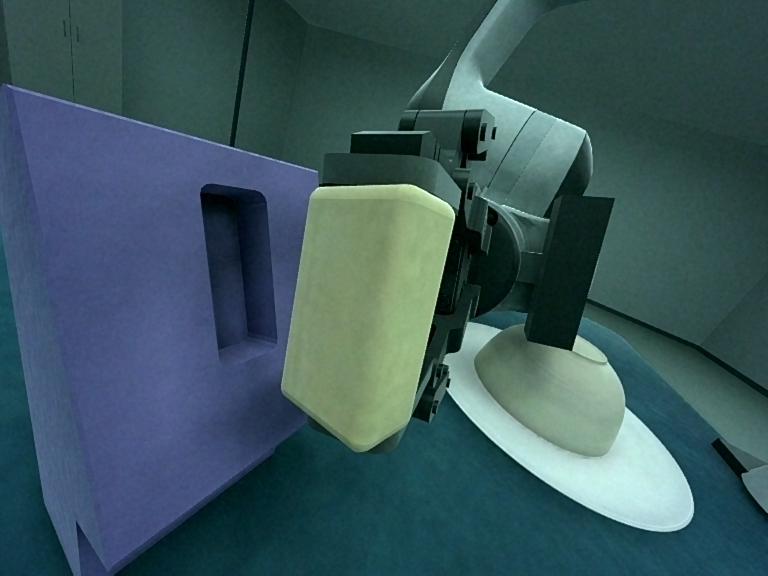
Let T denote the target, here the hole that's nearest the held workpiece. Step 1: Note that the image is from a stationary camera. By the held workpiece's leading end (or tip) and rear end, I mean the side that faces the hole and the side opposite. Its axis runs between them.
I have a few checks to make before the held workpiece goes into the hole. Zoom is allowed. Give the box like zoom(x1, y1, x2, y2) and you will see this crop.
zoom(110, 100, 500, 490)
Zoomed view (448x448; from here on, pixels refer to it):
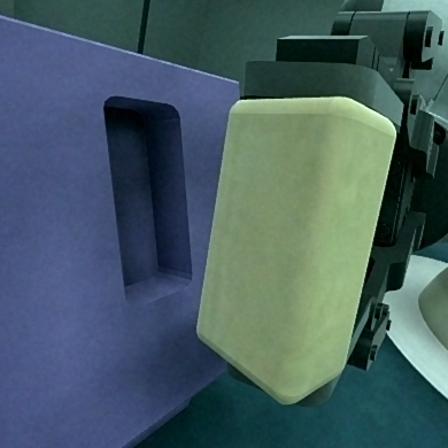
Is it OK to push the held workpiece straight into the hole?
No. Tilt the held workpiece's rear end 10.1 degrees toward the top of the picture and 7.6 degrees away from the viewer, pivoting on its leading end. Turn it 7.9 degrees anticlockwise, as seen from its rear end. Shift the held workpiece 2.1 mm toward the top of the picture. Then slide it straight in.
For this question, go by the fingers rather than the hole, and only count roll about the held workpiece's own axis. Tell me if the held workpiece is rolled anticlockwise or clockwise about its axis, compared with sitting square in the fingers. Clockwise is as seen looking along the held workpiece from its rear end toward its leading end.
clockwise
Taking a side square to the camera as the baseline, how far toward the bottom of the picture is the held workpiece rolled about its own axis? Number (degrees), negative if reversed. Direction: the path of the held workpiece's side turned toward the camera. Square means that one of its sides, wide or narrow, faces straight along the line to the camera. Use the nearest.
18.0
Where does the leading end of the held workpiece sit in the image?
(242, 223)
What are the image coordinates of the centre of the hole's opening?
(154, 203)
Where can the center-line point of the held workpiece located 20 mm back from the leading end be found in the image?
(323, 256)
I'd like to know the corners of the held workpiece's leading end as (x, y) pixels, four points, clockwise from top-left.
(226, 97), (289, 119), (253, 318), (190, 337)
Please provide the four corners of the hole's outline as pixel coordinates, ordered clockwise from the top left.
(101, 93), (179, 105), (193, 285), (126, 311)
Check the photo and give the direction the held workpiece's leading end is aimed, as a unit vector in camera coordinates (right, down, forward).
[-0.75, -0.24, 0.61]
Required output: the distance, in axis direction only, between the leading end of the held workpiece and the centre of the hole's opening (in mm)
26.8 mm
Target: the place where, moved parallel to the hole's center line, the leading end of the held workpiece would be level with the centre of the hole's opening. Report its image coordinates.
(155, 213)
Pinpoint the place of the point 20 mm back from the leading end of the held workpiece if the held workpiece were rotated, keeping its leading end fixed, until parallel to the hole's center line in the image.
(336, 234)
